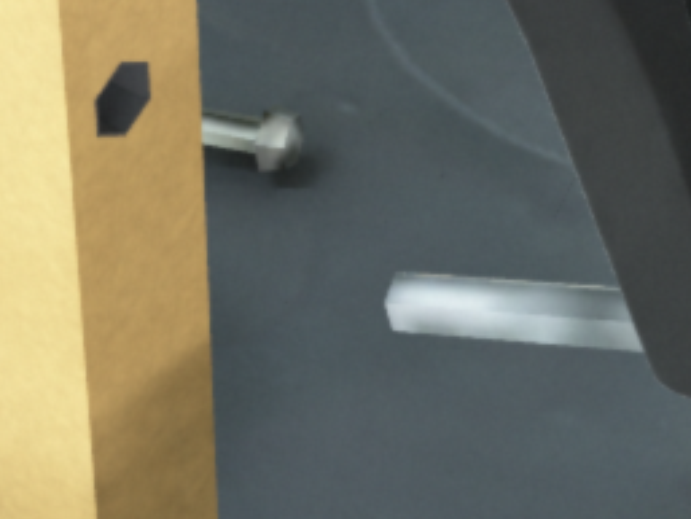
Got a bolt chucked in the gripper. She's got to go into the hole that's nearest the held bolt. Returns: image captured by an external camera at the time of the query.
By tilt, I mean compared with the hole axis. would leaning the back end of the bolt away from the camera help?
yes
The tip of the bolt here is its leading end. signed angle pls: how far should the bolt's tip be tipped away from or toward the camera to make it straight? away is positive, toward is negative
-6°
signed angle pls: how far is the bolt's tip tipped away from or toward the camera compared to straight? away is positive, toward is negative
+6°
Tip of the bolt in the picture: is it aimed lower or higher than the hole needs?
lower
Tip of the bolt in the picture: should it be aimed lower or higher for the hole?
higher
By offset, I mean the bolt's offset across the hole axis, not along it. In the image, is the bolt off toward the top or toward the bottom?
Bottom
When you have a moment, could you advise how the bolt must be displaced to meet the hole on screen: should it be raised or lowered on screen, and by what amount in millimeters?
Raised, 5.0 mm
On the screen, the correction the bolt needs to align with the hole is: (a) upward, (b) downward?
(a) upward
